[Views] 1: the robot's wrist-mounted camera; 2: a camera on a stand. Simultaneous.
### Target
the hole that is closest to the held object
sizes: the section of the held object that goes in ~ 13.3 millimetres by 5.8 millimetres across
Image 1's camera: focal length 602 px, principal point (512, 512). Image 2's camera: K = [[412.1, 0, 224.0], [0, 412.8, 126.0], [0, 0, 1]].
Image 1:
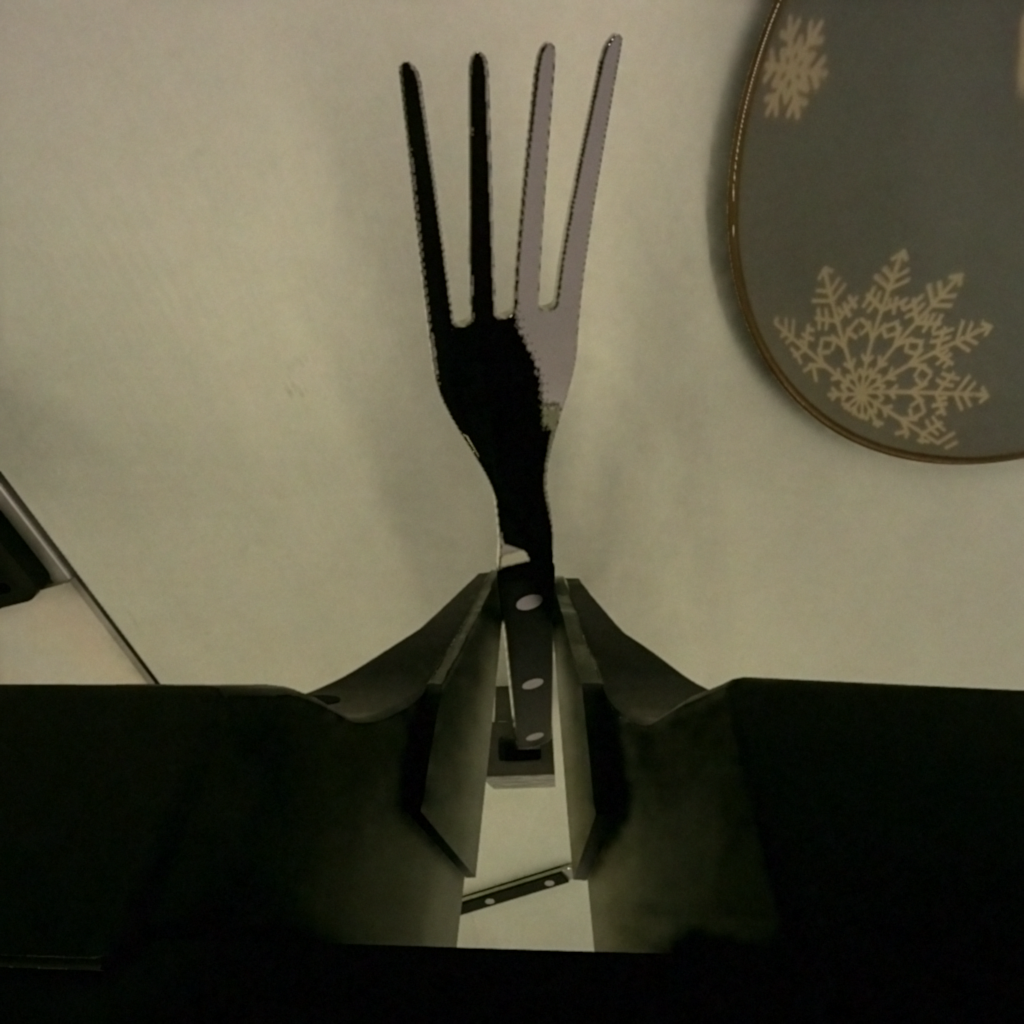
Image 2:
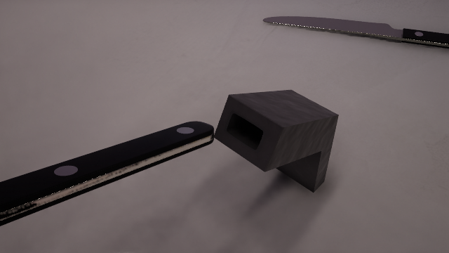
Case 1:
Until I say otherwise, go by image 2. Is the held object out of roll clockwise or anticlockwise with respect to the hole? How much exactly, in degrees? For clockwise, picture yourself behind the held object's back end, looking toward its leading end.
Anticlockwise, 13°
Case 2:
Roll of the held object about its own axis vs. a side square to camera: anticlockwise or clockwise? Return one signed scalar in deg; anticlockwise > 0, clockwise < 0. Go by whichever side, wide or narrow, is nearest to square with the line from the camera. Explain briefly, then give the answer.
Across its leading end, its midline runs from (208, 135) to (209, 122)
Square to the camera, that would run from (211, 136) to (206, 122)
So it's rolled about 30° clockwise
So: -30
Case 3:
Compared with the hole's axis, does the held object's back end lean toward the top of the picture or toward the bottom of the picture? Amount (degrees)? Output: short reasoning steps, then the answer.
Leading end at (208, 129)
50 mm back along its center line: (93, 170)
If it were straight, that would be at (100, 148)
The difference has a component of 19.7 px toward the bottom of the picture
At about 3.39 px/mm, that's 19.7 / 3.39 = 5.8 mm
Its back end leans asin(5.8 / 50) = 7° that way, so its leading end points toward the top of the picture
So: Down, 7°
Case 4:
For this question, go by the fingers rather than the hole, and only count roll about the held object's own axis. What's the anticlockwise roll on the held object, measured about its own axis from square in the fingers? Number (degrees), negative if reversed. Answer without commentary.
+16
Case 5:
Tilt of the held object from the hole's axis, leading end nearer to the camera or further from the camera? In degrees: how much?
Nearer, 7°
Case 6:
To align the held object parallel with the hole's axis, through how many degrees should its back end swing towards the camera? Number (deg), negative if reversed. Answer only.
+7
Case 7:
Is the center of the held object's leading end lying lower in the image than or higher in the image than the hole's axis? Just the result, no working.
Higher
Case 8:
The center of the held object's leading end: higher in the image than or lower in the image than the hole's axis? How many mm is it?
Higher, 3.5 mm
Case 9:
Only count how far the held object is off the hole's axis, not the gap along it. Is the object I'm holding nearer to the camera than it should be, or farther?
It's farther than it should be.
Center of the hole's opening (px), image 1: (519, 748)
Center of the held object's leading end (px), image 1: (533, 740)
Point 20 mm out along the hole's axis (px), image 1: (516, 740)
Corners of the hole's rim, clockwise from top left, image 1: (498, 736), (540, 734), (541, 759), (498, 761)
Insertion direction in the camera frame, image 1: [0.07, 0.49, 0.87]
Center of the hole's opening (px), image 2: (244, 131)
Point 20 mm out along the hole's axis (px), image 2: (214, 137)
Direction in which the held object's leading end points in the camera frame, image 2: [0.67, -0.24, 0.71]
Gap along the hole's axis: 16.1 mm
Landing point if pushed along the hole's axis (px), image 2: (233, 124)
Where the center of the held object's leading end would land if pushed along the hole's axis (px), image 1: (534, 746)
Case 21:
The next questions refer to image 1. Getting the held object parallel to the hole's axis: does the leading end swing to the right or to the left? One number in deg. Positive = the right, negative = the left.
+1
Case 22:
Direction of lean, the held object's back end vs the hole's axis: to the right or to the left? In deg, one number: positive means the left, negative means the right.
-1
